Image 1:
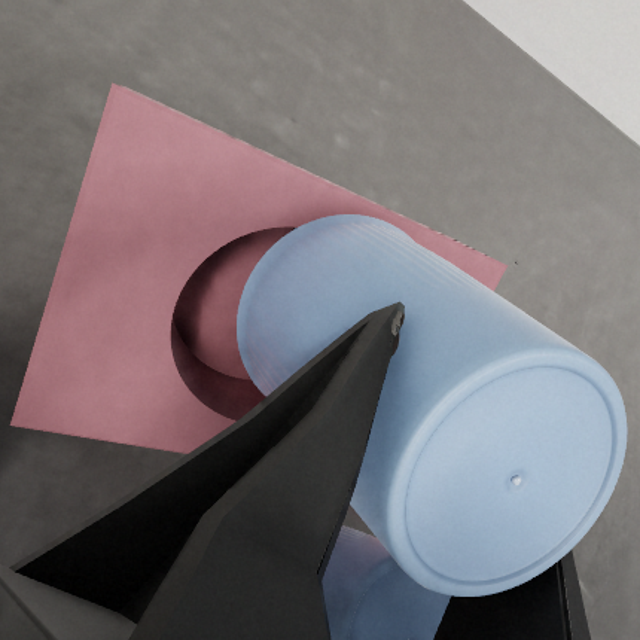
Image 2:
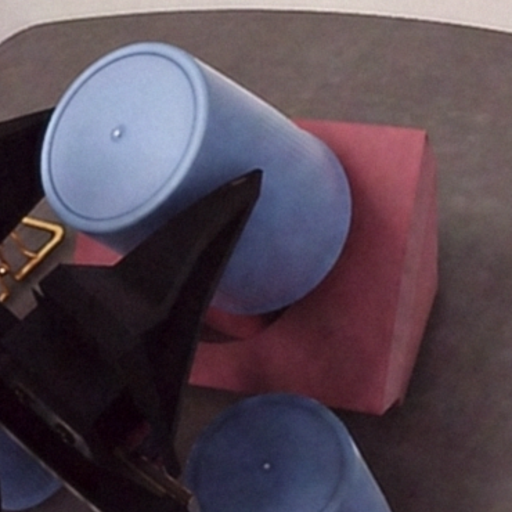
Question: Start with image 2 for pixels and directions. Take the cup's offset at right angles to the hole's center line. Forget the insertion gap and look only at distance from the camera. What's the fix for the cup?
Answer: Move it away from the camera.
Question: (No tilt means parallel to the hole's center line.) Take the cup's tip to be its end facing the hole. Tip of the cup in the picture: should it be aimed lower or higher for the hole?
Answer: higher
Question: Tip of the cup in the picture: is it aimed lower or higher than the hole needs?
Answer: lower
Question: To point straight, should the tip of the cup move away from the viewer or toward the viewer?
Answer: away
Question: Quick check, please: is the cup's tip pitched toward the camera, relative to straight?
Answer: Yes
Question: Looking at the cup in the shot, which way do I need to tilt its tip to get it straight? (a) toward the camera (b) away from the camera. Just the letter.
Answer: b
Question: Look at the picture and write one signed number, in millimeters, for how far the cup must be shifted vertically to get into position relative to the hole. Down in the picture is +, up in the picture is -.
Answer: +16.9 mm
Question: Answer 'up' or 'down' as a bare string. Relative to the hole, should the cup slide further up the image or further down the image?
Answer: down
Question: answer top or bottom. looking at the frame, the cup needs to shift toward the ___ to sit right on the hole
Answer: bottom
